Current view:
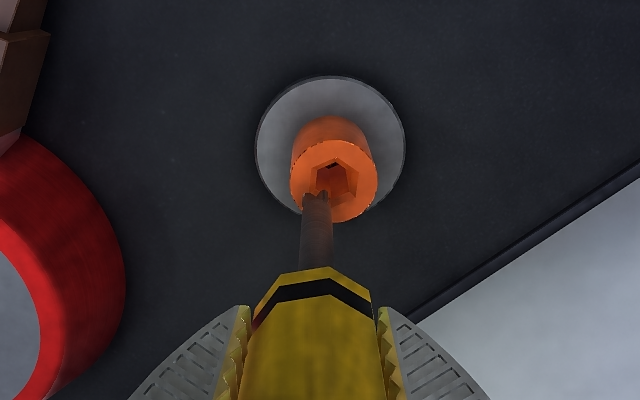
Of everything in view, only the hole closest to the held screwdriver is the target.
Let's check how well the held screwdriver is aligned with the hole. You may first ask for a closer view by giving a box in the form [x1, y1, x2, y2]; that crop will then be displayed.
[240, 140, 370, 270]
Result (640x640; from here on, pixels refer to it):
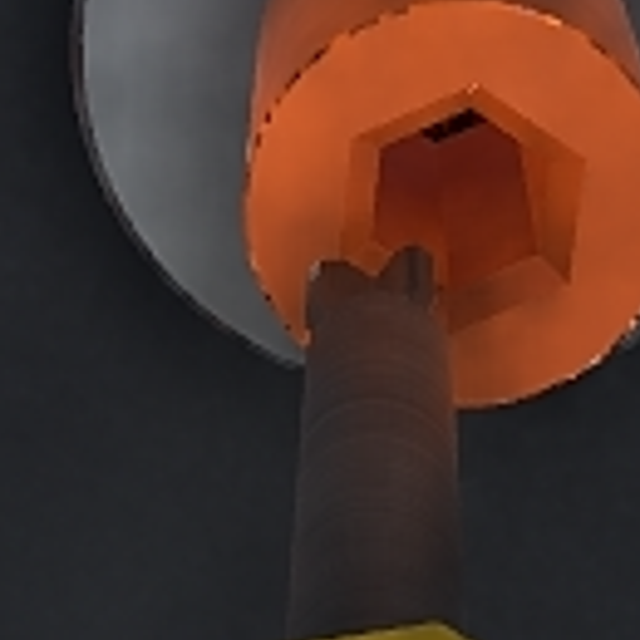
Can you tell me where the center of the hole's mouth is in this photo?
[461, 211]
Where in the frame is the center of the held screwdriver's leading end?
[379, 297]
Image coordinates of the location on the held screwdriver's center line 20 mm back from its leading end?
[378, 429]
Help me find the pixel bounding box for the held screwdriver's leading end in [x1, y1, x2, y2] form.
[311, 234, 447, 359]
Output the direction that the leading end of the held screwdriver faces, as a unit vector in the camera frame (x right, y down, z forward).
[0.00, -0.38, 0.92]
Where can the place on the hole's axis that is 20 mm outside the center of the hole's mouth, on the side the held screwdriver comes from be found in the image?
[475, 334]
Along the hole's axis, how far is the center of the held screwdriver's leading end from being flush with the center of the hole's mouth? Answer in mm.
0.3 mm
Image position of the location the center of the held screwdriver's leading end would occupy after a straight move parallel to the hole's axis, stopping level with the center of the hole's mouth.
[379, 296]
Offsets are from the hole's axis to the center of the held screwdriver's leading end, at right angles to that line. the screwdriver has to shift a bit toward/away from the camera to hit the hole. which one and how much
toward, 5.4 mm
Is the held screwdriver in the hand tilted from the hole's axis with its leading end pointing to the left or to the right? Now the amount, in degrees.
1° right
